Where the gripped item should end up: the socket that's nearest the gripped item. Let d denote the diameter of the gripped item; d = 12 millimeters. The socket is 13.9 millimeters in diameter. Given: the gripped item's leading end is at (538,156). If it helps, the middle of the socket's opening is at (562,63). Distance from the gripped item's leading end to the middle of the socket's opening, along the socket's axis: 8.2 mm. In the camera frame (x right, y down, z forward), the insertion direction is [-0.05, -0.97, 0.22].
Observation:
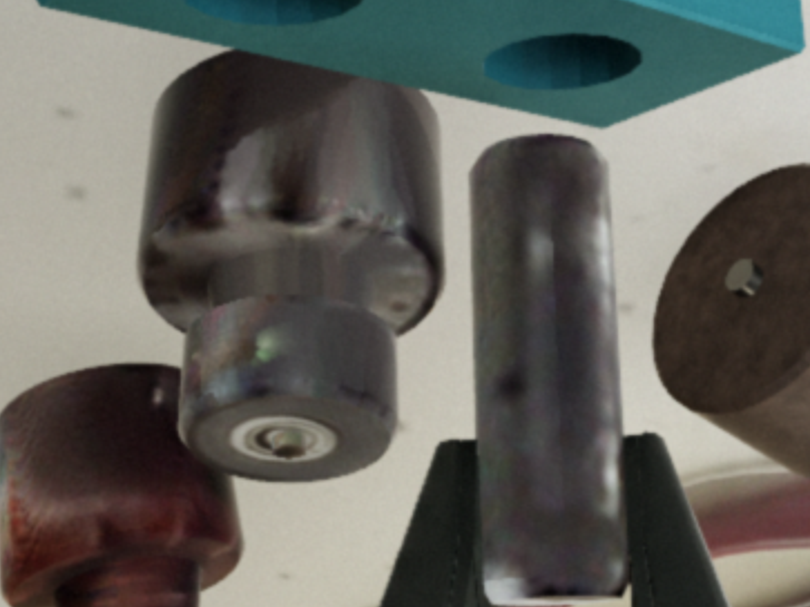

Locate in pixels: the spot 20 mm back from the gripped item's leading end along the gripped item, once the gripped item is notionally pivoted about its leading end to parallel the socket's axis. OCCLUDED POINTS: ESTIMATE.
(551,385)
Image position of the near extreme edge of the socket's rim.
(561,33)
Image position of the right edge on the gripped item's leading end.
(609,152)
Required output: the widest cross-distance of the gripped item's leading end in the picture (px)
138
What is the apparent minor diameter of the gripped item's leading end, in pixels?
50
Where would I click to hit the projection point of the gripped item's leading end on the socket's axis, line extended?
(567,152)
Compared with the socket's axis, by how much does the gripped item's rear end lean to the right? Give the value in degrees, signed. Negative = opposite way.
-1
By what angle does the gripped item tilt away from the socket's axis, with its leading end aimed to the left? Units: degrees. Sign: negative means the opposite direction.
-1
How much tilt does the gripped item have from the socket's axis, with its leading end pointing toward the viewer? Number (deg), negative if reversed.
-5
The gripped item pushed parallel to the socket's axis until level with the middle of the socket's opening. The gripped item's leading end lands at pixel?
(533,66)
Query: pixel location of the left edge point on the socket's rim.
(481,68)
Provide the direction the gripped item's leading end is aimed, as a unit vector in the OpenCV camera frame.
[-0.04, -0.95, 0.31]
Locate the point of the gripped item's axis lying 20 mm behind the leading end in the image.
(548,382)
